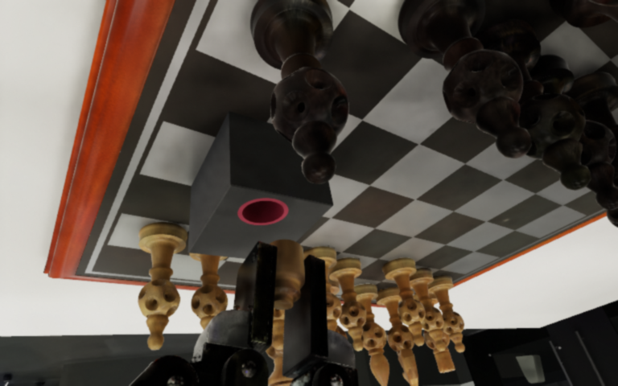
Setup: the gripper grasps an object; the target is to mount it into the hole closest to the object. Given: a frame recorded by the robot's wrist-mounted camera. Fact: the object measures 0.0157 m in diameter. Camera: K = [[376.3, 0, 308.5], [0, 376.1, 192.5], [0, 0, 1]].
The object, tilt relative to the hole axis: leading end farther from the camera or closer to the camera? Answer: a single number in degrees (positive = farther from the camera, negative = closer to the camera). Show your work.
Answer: If it were straight, the object would be seen about 64° from end-on
It's seen about 56° from end-on
Its back end leans 64 - 56 = 8° closer to the camera, so its leading end points farther from the camera
Answer: 8
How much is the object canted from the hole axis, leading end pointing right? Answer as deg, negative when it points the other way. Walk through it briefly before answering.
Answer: Leading end at (284, 249)
20 mm back along its center line: (282, 296)
If it were straight, that would be at (290, 299)
The difference has a component of 7.4 px left
At about 2.82 px/mm, that's 7.4 / 2.82 = 2.6 mm
Its back end leans asin(2.6 / 20) = 7° that way, so its leading end points right
Answer: 7
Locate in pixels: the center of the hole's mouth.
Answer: (263, 212)
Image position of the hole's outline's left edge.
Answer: (242, 214)
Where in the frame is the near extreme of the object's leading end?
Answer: (284, 238)
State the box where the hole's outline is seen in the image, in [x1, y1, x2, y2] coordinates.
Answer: [242, 200, 284, 223]
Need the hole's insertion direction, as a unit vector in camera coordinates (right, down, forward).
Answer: [-0.13, -0.82, 0.56]
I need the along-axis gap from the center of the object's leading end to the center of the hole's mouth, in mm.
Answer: 17.6 mm
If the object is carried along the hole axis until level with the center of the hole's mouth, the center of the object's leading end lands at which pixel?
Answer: (280, 211)
